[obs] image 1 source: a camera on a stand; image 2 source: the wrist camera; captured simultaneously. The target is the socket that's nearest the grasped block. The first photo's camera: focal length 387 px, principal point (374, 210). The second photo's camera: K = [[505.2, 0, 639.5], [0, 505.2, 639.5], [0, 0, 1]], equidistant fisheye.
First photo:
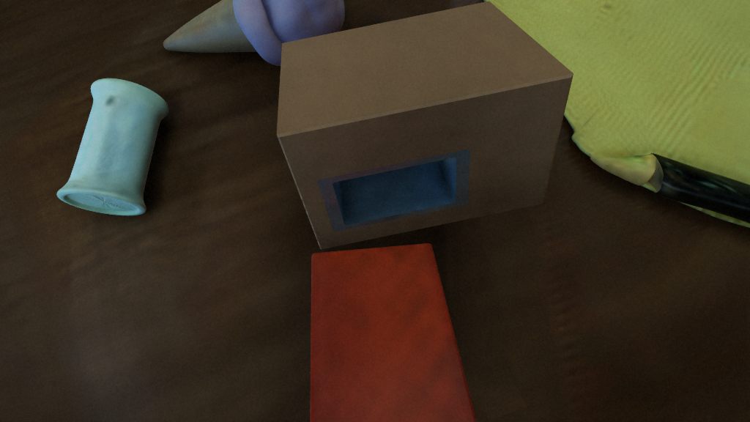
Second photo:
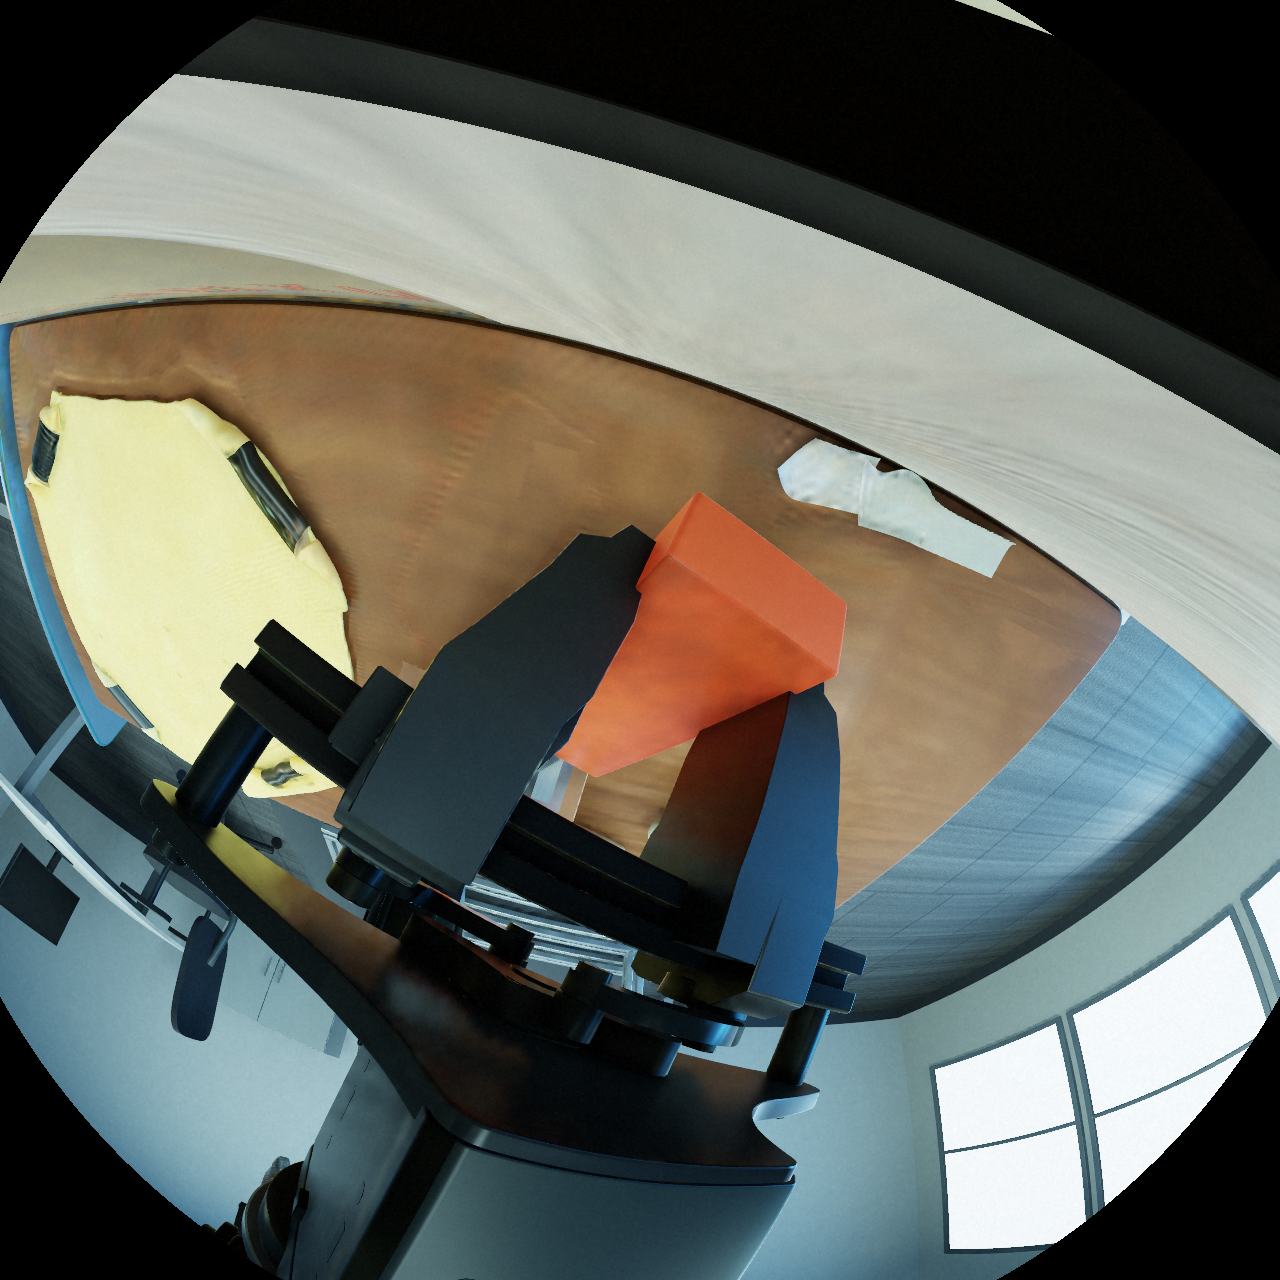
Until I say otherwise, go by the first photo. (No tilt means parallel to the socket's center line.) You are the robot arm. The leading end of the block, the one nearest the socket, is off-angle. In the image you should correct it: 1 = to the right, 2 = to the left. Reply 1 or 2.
2
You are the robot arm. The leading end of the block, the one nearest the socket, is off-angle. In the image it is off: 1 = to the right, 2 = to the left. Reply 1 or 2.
1
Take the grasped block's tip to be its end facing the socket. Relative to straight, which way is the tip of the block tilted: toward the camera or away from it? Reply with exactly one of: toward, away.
toward
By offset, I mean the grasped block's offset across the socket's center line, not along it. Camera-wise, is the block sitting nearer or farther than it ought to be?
farther
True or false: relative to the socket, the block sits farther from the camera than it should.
True
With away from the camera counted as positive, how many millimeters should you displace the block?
-10.2 mm
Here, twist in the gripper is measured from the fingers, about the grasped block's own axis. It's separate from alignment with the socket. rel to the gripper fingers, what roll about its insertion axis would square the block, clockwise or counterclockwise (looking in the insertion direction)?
clockwise
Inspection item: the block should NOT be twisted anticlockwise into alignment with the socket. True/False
False
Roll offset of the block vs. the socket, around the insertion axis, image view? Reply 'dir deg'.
cw 7
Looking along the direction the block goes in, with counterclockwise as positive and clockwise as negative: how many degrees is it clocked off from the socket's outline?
-7°
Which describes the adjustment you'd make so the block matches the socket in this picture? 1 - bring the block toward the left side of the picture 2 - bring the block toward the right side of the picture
2
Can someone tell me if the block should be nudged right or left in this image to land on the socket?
It should be nudged right.
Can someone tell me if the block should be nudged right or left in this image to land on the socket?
It should be nudged right.
